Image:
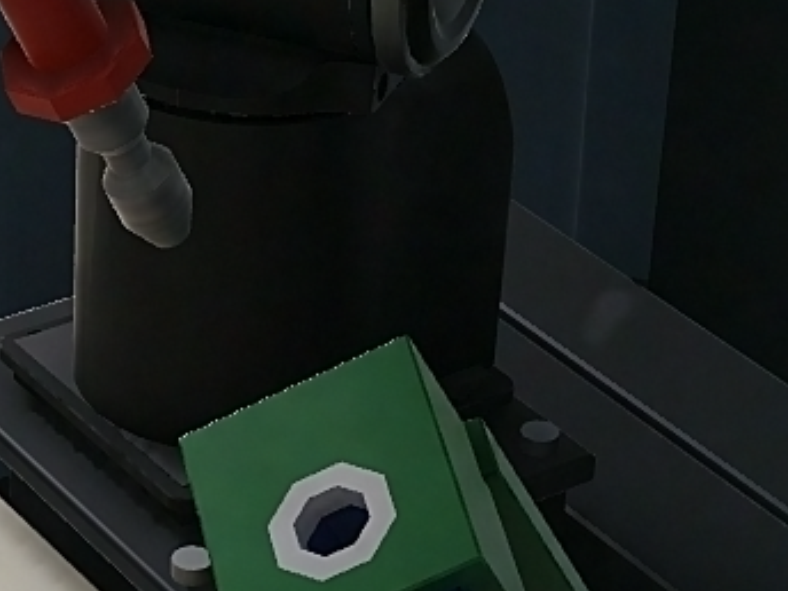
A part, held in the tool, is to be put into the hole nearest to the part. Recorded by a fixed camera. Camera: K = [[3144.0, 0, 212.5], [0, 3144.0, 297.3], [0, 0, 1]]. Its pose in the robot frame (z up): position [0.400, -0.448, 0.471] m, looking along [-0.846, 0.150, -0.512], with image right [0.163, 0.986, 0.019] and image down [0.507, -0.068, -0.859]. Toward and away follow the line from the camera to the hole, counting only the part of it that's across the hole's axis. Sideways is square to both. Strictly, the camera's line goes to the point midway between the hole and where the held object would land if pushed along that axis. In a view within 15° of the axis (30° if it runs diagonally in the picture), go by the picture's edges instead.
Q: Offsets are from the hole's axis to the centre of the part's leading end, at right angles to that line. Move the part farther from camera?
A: No

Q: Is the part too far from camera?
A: Yes

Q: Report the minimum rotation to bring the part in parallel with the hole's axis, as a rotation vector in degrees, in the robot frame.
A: [4, 5, 1]

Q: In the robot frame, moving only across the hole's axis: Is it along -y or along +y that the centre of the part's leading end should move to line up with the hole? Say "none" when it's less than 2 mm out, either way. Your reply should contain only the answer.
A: none

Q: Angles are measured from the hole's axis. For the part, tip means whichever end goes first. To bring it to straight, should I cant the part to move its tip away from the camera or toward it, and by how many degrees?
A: Tip away from the camera, 4°

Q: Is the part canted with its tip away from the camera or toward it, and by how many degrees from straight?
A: Tip toward the camera, 4°

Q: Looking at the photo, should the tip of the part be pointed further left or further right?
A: It should be pointed further right.

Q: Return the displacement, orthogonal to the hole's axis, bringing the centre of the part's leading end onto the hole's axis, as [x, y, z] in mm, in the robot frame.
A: [7.2, -0.6, -2.4]

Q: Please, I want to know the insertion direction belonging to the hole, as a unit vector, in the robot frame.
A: [-0.24, 0.47, -0.85]

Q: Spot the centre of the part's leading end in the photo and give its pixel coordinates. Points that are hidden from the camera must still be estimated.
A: (172, 235)

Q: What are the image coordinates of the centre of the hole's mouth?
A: (331, 521)

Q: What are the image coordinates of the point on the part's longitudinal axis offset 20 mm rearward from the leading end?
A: (75, 55)

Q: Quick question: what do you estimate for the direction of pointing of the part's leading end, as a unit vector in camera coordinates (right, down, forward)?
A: [0.36, 0.66, 0.66]

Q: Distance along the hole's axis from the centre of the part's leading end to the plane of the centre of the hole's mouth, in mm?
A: 32 mm

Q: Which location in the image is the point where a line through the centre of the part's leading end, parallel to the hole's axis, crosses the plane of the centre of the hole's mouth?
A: (323, 450)
